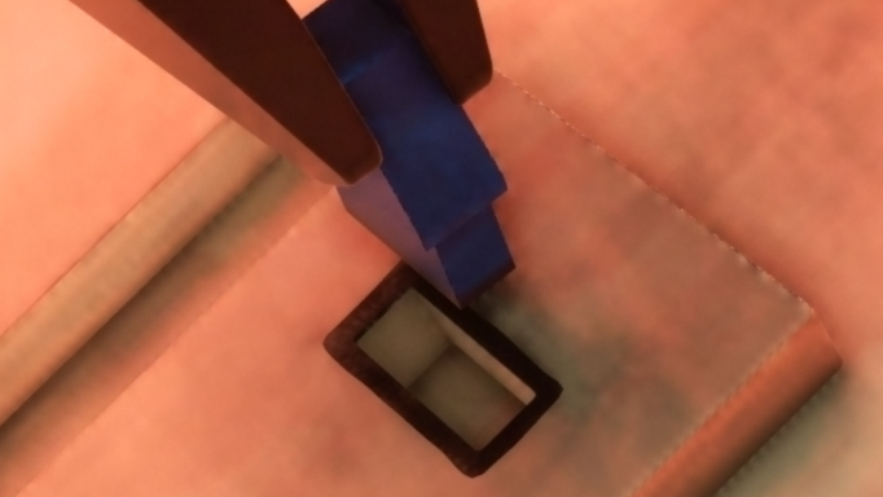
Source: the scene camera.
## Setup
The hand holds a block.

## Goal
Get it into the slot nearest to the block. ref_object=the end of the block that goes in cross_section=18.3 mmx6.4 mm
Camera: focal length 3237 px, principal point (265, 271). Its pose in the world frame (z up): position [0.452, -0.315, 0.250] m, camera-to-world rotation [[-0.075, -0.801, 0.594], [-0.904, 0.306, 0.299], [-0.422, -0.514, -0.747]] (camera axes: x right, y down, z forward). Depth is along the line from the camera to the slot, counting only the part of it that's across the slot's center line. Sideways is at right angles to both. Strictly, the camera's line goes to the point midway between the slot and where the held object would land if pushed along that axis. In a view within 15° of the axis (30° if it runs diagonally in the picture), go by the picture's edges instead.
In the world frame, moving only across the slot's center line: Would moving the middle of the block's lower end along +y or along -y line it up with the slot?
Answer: +y
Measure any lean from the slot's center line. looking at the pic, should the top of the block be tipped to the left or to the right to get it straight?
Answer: left
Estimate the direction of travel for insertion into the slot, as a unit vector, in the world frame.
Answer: [0.00, 0.00, -1.00]
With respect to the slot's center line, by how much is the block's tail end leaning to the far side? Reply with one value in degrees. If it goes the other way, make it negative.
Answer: 2.8
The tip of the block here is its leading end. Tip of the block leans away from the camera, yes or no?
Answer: No
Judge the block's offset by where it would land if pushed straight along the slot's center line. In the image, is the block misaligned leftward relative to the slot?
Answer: No
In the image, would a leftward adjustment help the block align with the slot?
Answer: Yes
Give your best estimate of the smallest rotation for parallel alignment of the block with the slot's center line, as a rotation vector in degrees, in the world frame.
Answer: [-8, -6, 0]
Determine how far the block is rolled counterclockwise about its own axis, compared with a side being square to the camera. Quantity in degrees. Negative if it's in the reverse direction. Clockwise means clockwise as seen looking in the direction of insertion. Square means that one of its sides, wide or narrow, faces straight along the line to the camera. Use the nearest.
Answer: 20.2
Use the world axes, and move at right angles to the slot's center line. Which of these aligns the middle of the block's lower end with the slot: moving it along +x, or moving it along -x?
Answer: -x
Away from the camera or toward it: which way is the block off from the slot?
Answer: away
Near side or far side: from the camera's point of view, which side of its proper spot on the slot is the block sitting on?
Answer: Far side
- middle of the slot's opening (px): (442, 366)
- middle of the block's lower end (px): (429, 238)
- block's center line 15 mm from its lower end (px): (383, 128)
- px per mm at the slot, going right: 11.1
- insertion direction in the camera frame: [0.42, 0.51, 0.75]
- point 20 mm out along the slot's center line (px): (353, 251)
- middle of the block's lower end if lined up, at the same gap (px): (422, 340)
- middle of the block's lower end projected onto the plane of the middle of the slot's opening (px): (449, 265)
